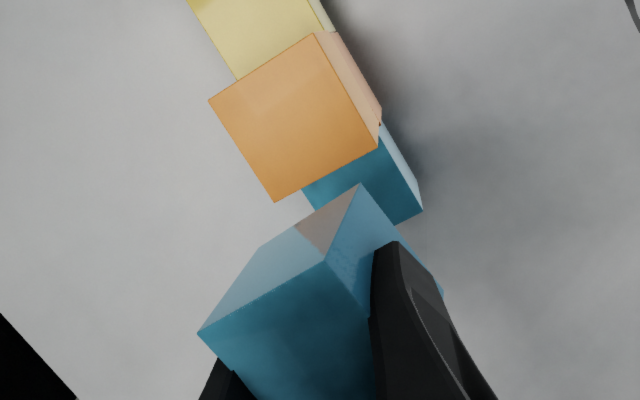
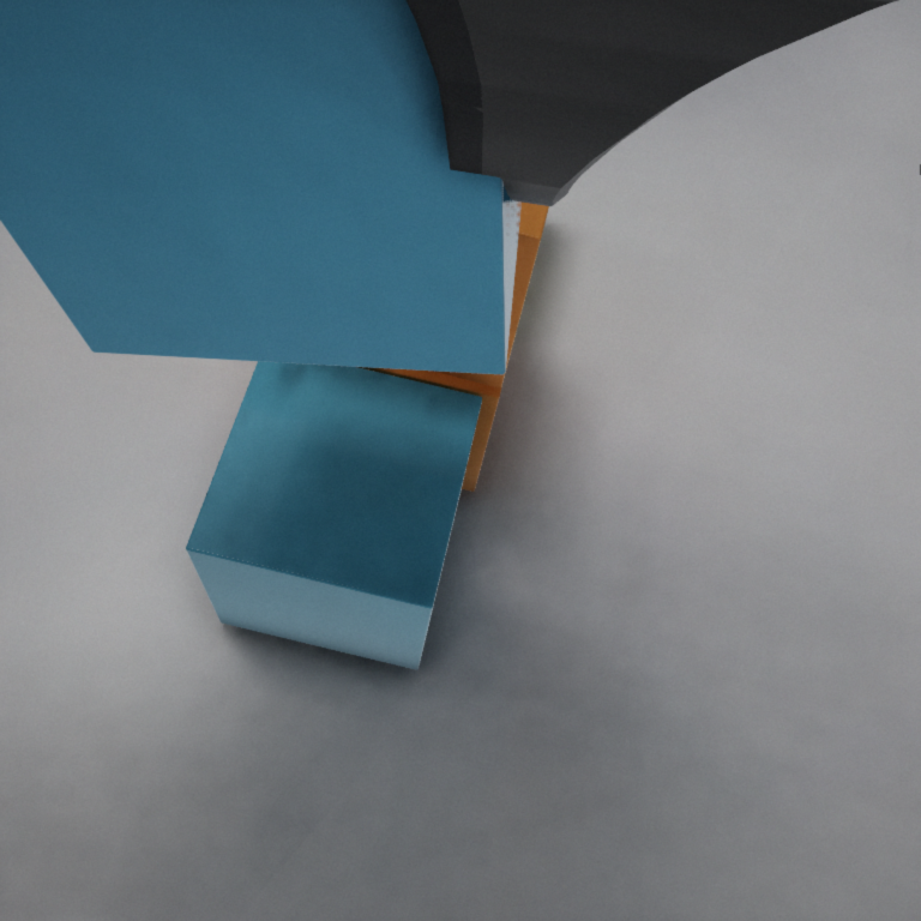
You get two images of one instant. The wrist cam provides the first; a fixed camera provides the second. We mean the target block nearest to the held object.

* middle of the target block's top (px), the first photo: (358, 194)
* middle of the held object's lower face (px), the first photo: (347, 268)
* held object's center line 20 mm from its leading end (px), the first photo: (332, 310)
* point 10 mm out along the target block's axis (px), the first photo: (356, 203)
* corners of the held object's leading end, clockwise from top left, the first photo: (258, 247), (360, 181), (444, 290), (337, 339)
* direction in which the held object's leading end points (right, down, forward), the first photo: [0.25, -0.42, 0.87]
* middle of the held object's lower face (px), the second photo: (330, 207)
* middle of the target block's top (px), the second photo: (342, 468)
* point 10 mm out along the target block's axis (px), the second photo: (341, 439)
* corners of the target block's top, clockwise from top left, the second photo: (263, 342), (484, 395), (433, 610), (182, 549)
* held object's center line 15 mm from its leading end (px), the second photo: (300, 87)
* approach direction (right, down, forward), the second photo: [-0.10, 0.45, 0.89]
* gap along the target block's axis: 62 mm
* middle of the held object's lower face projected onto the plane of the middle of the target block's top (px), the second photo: (341, 469)
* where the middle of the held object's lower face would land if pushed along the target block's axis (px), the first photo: (358, 195)
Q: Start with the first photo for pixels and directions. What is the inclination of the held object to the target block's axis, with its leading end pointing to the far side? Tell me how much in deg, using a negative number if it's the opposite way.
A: -5
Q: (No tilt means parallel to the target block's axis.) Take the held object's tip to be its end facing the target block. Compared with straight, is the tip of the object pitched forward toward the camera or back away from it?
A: The tip is pitched forward toward the camera.
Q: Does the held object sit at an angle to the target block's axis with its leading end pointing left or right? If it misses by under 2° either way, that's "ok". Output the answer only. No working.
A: right
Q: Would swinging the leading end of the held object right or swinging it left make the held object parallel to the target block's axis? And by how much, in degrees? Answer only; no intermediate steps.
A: 7° left
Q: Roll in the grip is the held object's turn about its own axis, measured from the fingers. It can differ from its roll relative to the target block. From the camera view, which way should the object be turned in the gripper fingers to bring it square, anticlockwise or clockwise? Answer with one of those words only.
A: clockwise
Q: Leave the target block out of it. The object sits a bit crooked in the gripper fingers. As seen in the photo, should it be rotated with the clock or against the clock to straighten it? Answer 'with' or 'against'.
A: with
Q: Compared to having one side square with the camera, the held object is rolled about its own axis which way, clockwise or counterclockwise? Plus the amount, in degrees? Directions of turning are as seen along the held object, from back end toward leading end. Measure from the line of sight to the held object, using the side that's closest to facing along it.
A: 35° clockwise
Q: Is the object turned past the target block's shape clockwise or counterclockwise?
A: counterclockwise
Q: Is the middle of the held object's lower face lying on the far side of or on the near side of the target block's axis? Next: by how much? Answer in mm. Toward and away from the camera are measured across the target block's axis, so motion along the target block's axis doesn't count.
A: 0 mm
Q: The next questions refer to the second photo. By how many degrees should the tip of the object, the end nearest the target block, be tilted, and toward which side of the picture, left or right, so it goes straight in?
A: 8° to the left
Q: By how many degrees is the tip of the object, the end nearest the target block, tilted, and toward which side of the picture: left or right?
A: 8° to the right
